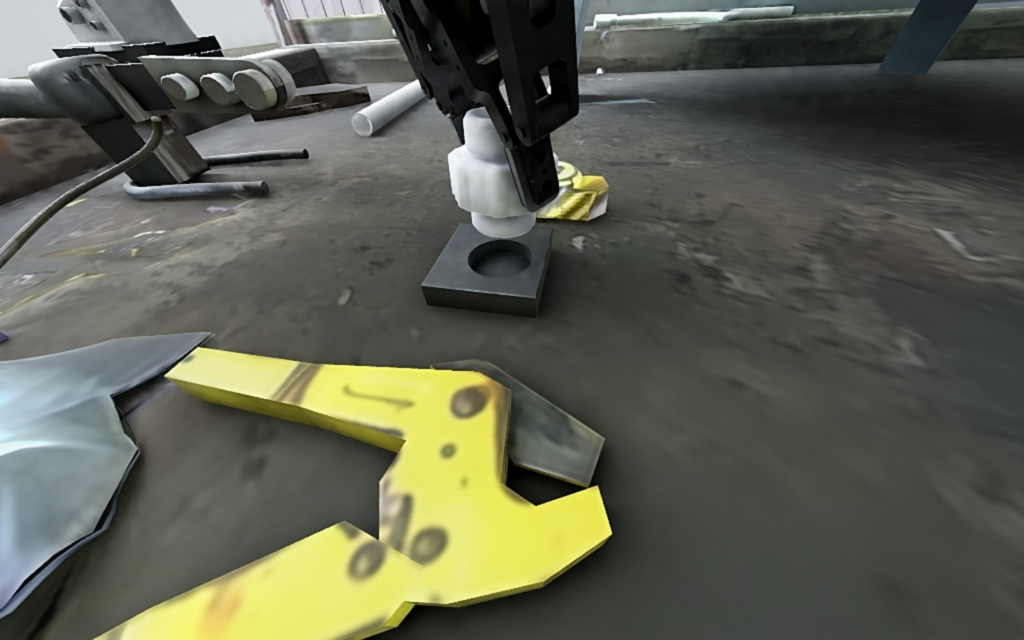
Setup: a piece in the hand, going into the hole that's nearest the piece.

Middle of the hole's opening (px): (499, 257)
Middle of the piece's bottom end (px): (503, 224)
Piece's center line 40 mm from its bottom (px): (502, 161)
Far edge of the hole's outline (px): (498, 239)
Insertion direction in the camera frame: [0.04, 0.70, 0.72]
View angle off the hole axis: 56°
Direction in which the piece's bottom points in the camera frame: [0.00, 0.73, 0.68]
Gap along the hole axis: 17.0 mm
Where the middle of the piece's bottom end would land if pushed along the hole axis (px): (505, 245)
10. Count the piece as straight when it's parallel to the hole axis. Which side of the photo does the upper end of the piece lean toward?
The right.
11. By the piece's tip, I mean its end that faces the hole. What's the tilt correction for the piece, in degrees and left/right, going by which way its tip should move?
3° right
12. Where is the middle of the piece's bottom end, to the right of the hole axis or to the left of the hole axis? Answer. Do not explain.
Right
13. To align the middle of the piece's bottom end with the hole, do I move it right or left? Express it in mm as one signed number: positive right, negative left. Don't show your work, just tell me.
-4.5
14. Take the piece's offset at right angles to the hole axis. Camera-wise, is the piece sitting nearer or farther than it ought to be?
farther
